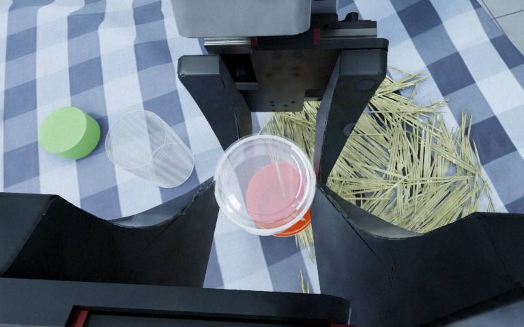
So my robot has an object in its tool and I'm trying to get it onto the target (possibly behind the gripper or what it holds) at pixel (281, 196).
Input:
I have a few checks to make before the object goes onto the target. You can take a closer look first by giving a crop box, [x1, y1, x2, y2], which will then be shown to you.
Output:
[190, 100, 360, 270]
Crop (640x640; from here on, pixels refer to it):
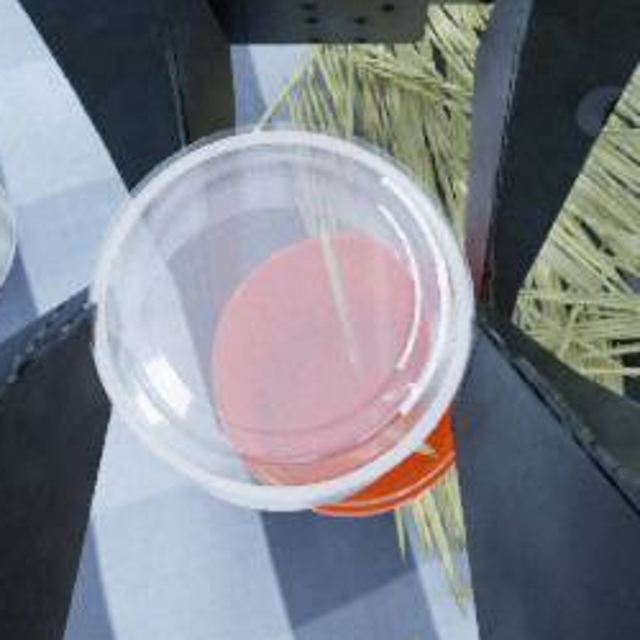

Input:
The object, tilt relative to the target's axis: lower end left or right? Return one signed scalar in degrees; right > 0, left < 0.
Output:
-5

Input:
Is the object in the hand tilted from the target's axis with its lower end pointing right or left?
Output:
Left

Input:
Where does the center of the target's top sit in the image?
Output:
[345, 362]

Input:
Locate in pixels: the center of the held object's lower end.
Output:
[281, 349]

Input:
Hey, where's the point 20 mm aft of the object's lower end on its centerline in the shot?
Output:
[281, 319]

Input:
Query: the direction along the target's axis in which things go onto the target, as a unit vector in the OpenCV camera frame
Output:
[0.10, 0.30, 0.95]

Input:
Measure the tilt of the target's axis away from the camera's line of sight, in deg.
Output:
11

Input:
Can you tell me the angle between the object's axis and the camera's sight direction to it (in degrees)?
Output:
12

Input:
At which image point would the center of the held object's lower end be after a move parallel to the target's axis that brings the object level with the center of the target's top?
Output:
[288, 364]
